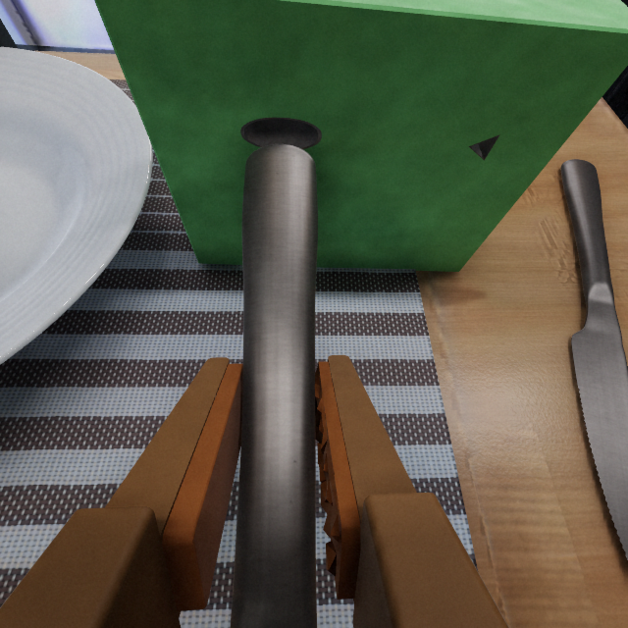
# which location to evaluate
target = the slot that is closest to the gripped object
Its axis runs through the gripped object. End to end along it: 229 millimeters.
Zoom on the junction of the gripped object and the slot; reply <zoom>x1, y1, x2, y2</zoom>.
<zoom>120, 60, 410, 350</zoom>
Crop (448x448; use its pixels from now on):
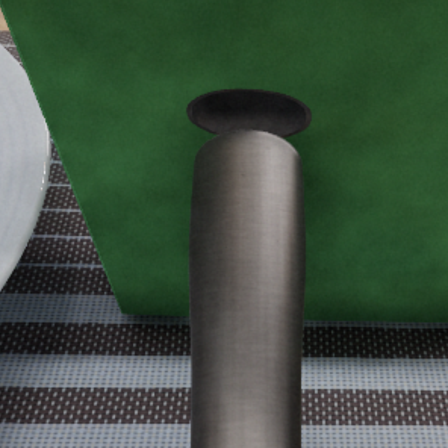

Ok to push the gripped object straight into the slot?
Yes. It's lined up and straight, so push it straight in.
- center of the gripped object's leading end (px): (249, 135)
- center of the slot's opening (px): (249, 115)
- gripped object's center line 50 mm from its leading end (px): (244, 358)

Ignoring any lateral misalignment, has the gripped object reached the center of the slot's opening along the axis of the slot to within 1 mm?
no
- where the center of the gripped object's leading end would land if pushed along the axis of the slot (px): (250, 112)
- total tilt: 1 degree
